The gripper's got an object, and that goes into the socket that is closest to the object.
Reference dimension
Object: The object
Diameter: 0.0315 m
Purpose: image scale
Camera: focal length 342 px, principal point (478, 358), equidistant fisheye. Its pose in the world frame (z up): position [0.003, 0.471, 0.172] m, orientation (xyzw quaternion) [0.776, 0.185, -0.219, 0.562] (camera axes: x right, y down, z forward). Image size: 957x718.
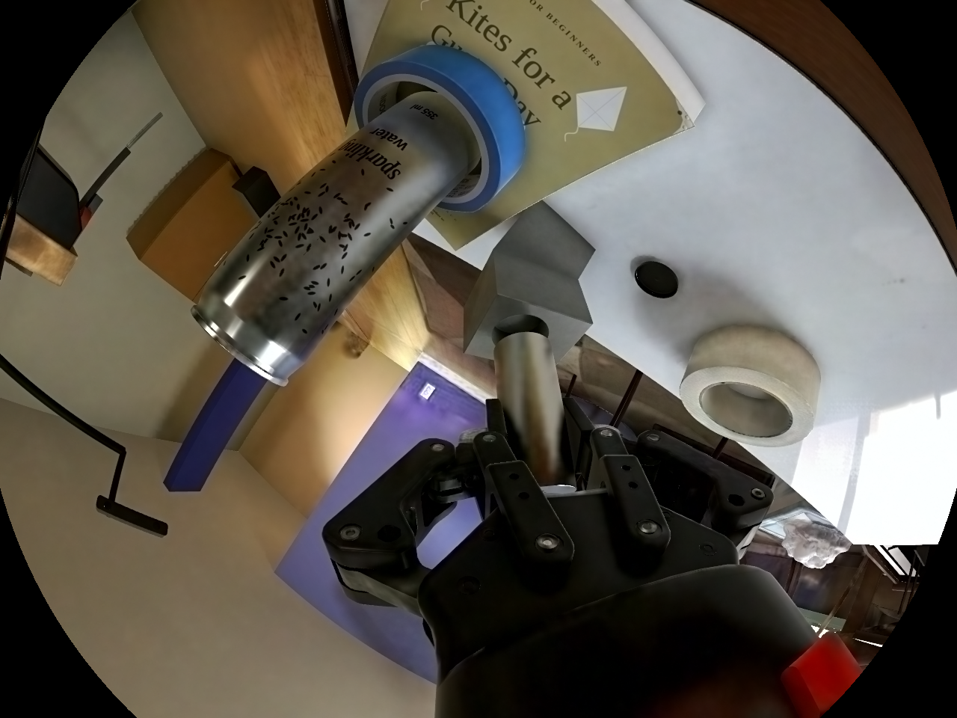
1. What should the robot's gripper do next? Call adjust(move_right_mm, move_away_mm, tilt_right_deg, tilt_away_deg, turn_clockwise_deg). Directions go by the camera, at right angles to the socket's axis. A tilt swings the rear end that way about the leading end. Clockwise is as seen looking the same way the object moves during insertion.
adjust(-0.2, 7.2, -1, -3, 0)
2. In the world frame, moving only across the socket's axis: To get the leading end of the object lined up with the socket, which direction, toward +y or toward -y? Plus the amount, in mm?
6.6 mm -y
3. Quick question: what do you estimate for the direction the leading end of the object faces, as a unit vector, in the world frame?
[-0.54, -0.31, -0.78]
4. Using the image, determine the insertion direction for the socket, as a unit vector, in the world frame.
[-0.52, -0.36, -0.78]
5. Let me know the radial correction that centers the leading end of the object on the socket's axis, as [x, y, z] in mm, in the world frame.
[2.6, -6.6, 1.3]
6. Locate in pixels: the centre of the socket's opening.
(520, 335)
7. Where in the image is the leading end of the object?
(522, 350)
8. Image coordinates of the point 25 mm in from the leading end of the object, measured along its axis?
(528, 390)
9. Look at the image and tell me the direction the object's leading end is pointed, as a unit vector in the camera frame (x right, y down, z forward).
[-0.04, -0.81, 0.58]
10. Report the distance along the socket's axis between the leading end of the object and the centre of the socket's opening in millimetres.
17.8 mm
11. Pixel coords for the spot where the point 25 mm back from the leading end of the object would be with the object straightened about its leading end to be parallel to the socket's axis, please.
(527, 389)
